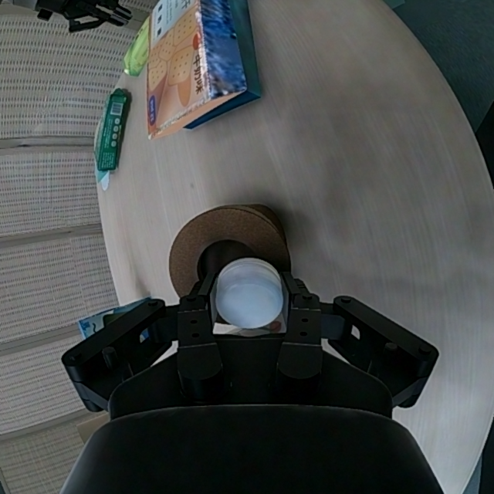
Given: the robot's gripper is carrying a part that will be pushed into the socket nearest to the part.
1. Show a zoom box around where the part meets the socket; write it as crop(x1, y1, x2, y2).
crop(160, 220, 330, 390)
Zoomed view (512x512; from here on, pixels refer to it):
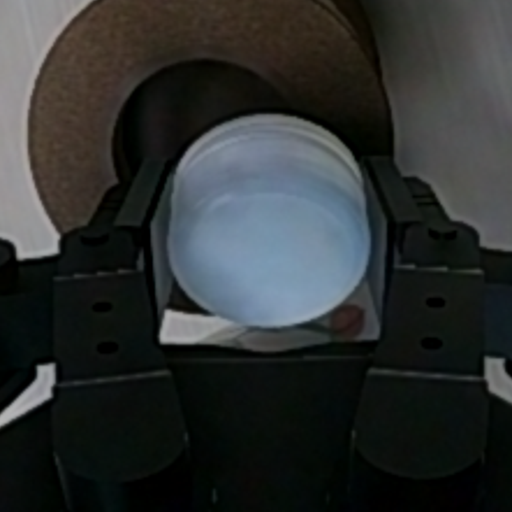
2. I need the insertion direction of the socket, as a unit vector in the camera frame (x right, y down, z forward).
[0.02, -0.23, 0.97]
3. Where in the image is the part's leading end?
(267, 197)
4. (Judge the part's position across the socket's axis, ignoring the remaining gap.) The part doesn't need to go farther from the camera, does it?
No, it doesn't.
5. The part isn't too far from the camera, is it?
Yes, it is.
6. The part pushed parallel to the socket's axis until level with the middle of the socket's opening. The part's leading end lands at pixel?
(268, 182)
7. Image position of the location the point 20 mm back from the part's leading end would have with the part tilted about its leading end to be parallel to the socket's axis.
(266, 237)
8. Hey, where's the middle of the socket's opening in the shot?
(206, 154)
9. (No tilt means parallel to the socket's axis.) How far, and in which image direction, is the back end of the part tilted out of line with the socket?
3.4° to the right
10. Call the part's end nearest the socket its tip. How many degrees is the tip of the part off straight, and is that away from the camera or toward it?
12.8°, toward the camera
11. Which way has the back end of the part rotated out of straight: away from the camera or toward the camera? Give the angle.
Away from the camera, 12.8°
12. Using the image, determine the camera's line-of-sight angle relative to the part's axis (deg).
35.4 degrees
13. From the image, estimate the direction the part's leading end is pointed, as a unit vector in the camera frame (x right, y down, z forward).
[-0.01, -0.44, 0.90]
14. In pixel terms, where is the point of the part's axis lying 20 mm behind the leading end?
(269, 257)
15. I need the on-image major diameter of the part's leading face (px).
191 px
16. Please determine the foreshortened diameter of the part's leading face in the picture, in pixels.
156 px
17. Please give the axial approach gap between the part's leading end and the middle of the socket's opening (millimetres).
8.9 mm
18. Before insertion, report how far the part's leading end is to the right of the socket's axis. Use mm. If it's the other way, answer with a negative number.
14.7
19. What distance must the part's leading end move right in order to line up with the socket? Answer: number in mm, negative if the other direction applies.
-14.7
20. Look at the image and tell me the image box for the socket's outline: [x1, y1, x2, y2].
[112, 59, 303, 242]
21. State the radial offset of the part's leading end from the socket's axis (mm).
15.4 mm
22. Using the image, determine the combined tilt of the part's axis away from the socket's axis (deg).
13.2 degrees
